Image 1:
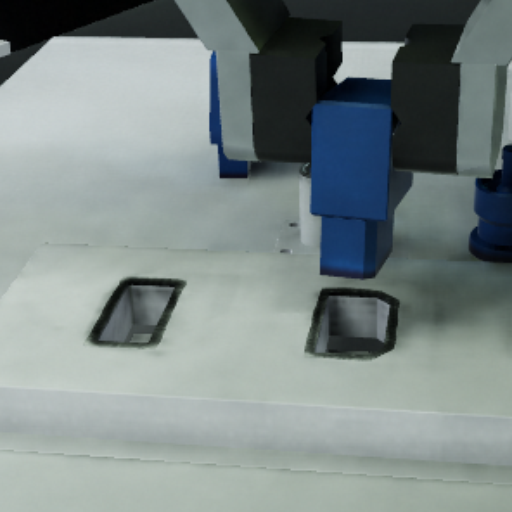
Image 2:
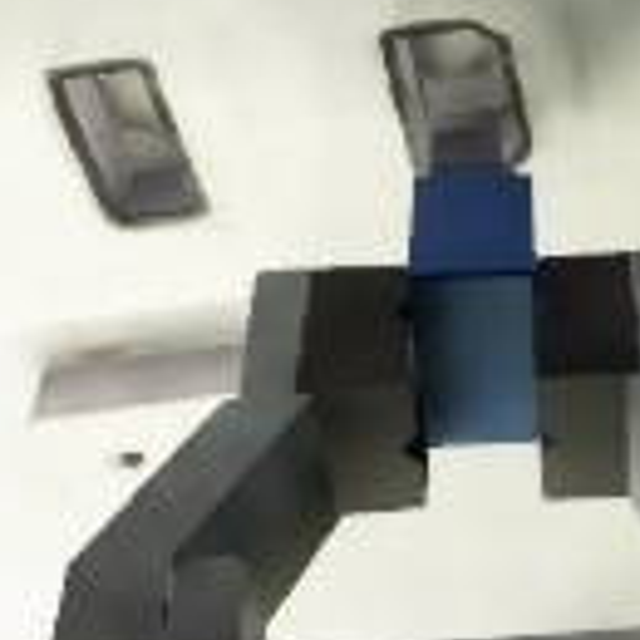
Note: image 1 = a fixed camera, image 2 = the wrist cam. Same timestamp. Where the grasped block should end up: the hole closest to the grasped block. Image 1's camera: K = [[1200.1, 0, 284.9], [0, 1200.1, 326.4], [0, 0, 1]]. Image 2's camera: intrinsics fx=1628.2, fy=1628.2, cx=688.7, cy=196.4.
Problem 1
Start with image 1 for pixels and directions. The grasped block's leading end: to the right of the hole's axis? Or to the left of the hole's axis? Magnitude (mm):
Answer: 0.5 mm right

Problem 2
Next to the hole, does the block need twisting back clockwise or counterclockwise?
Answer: counterclockwise

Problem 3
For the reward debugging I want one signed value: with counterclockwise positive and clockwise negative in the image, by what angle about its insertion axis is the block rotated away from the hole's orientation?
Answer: -7°

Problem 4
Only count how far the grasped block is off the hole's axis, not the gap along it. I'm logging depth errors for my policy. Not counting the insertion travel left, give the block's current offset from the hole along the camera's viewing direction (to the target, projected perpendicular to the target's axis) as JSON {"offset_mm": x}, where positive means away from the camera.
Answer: {"offset_mm": -5.6}

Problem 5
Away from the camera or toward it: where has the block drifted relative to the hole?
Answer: Toward it

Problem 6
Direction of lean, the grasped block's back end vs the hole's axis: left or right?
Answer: right

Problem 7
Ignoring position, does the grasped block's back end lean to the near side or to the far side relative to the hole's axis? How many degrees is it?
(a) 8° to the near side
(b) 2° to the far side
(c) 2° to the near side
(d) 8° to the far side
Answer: d

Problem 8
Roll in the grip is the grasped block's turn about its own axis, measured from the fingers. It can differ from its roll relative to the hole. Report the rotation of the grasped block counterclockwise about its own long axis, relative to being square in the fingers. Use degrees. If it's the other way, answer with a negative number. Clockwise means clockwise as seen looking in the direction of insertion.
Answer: -1

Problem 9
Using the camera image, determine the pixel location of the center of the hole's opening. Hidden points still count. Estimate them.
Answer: [354, 322]

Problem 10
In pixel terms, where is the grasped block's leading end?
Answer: [358, 261]

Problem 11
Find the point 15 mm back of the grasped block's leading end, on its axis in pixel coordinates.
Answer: [361, 166]

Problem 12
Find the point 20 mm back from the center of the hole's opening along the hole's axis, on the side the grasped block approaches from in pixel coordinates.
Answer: [354, 211]

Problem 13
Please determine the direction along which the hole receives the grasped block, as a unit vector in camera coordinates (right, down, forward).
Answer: [0.03, 0.87, 0.50]

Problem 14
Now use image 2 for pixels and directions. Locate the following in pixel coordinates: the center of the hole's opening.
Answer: [460, 106]

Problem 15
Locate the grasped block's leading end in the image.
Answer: [478, 227]

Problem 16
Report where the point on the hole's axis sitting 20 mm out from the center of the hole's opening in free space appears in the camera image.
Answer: [459, 228]

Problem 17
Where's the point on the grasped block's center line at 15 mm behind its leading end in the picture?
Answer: [478, 312]

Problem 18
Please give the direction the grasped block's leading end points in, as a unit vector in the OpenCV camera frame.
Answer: [-0.11, -0.54, 0.83]

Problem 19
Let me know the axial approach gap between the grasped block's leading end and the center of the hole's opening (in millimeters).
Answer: 14.1

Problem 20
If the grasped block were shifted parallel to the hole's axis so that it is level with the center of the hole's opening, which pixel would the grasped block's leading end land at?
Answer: [478, 142]

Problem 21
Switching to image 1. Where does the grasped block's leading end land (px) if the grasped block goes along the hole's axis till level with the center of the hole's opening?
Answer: [357, 339]

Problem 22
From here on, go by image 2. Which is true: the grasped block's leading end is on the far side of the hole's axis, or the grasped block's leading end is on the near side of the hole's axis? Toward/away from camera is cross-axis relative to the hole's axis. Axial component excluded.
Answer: far side
